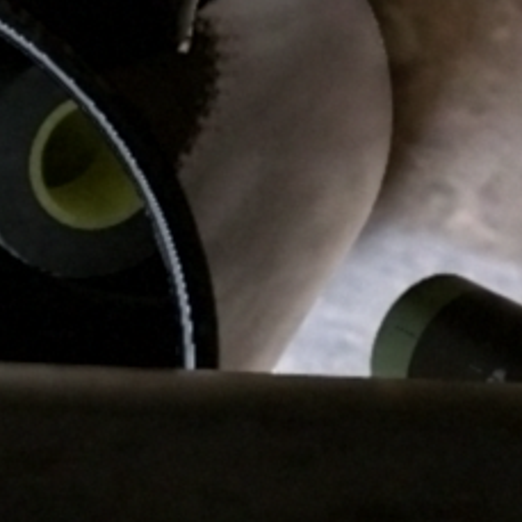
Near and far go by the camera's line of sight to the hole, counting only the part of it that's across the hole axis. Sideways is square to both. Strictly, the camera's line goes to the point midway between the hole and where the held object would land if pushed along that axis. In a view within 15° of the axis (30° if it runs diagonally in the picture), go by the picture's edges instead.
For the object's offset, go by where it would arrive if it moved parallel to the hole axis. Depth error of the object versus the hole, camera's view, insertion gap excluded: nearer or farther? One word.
farther
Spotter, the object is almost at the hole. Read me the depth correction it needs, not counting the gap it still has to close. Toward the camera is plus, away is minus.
+3.6 mm
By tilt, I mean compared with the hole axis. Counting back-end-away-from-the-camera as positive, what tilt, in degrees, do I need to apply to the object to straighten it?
-11 degrees
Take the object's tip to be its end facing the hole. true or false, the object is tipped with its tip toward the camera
true
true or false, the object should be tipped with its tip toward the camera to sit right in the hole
false
